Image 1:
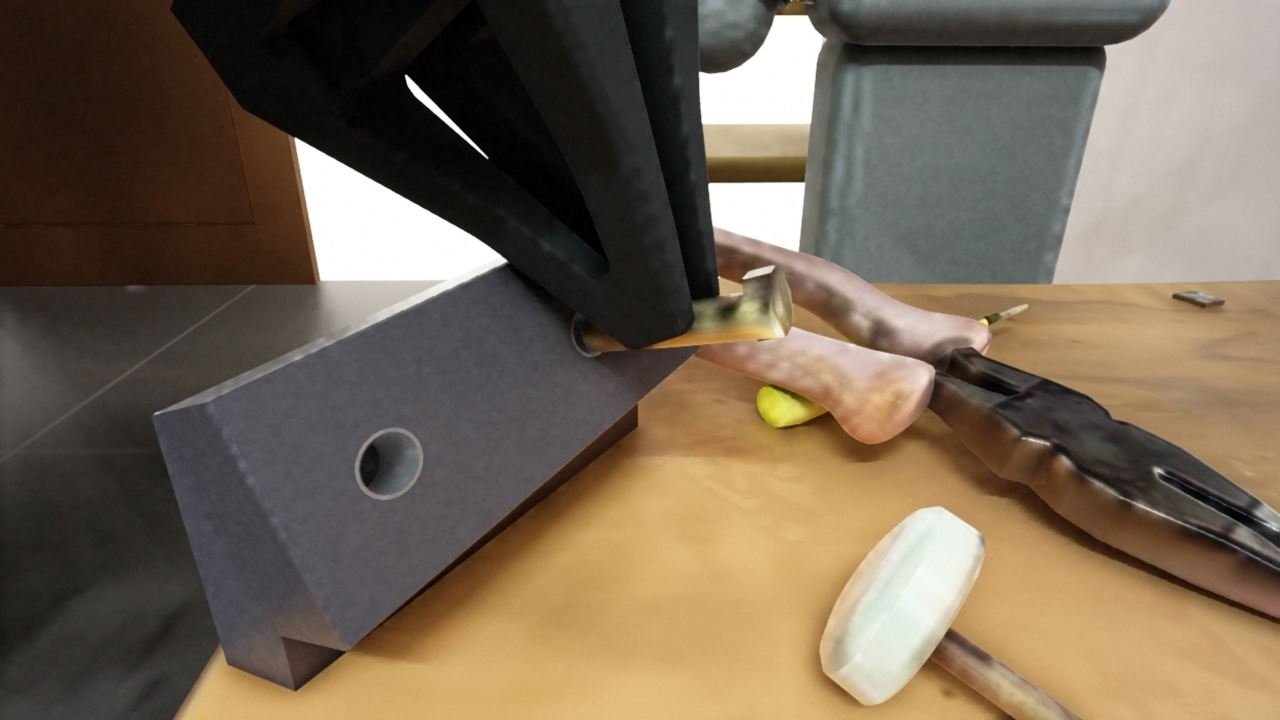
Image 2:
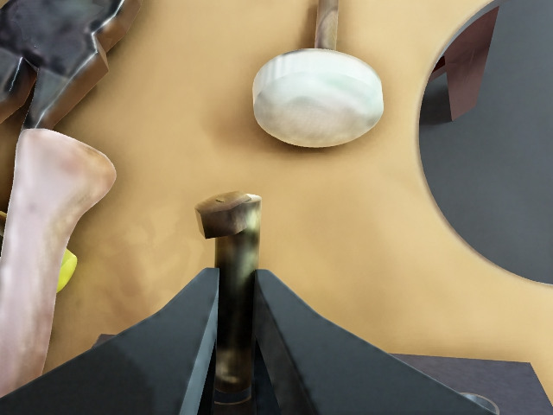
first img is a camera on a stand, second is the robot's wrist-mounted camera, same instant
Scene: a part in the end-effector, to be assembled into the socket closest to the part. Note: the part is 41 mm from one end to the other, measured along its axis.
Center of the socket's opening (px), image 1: x=590, y=331
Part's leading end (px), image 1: x=592, y=332
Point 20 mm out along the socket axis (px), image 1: x=672, y=313
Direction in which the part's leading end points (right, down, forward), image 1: [-0.80, 0.06, 0.60]
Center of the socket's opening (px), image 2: x=227, y=390
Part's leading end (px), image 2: x=231, y=386
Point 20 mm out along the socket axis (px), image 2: x=228, y=304
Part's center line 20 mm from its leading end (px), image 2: x=233, y=296
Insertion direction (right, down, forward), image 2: [-0.03, 0.94, 0.34]
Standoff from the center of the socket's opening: 1 mm
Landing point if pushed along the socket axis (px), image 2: x=231, y=390
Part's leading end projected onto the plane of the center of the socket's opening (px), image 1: x=588, y=332
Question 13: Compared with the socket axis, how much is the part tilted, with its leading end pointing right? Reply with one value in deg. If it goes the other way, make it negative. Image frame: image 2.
-1
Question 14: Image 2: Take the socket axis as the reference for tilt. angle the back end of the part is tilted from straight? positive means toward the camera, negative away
-5°
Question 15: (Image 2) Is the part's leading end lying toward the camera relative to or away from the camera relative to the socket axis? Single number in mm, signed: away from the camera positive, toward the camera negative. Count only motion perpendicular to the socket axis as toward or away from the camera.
0
